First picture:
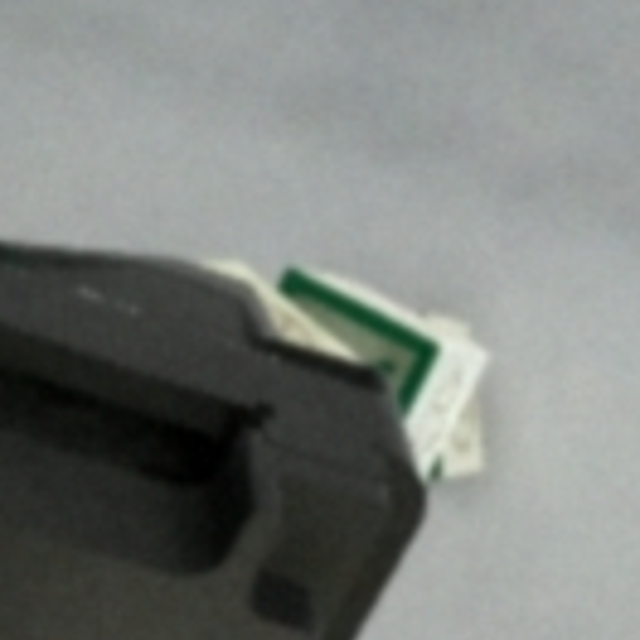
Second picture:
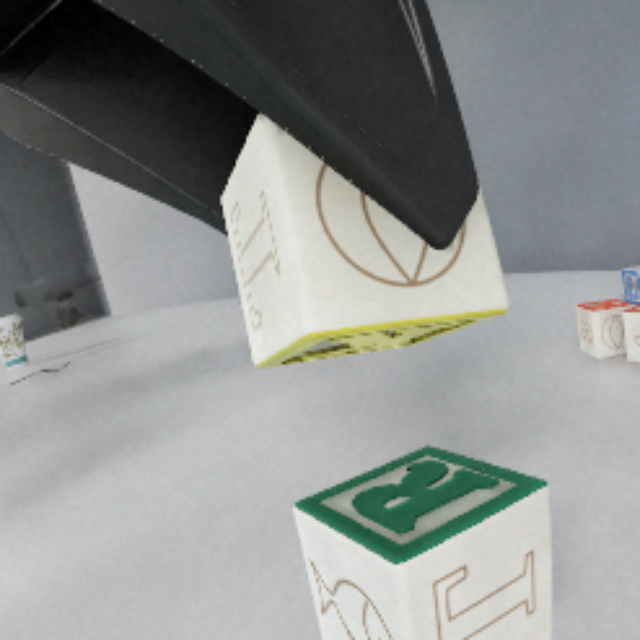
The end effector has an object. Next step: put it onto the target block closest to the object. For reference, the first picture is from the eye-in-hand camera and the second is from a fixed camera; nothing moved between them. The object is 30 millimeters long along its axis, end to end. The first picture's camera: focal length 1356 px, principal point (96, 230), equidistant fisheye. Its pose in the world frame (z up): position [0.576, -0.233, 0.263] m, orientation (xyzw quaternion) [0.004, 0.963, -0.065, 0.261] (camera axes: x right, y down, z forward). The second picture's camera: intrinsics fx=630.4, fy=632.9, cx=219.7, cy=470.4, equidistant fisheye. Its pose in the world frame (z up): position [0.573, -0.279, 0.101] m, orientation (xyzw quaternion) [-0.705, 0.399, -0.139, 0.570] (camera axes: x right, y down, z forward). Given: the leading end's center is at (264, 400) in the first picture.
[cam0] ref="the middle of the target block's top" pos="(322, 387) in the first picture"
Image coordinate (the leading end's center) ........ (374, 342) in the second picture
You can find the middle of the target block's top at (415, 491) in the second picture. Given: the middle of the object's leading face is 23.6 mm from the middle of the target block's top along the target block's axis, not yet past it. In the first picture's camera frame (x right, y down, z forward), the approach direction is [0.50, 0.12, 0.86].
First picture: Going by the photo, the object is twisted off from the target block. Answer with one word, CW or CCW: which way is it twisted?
CW
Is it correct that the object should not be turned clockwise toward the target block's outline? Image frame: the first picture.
Yes
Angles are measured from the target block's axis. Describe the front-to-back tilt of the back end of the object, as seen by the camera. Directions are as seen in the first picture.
Leaning away from the camera
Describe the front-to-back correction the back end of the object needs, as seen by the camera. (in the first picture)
Leaning toward the camera
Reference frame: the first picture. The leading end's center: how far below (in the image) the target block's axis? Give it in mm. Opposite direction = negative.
2
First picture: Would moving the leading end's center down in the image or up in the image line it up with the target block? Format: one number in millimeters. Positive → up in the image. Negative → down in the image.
2
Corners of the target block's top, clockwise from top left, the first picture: (286, 262), (445, 344), (357, 516), (206, 427)
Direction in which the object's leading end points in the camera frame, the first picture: [0.69, -0.02, 0.72]
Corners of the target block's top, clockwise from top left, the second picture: (288, 502), (427, 442), (552, 479), (396, 564)
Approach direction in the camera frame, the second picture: [0.26, 0.91, 0.31]
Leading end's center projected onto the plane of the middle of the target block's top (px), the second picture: (402, 491)
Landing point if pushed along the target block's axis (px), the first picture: (323, 401)
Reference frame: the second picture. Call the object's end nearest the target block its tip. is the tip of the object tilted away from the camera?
no
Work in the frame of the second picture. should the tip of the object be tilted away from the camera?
yes
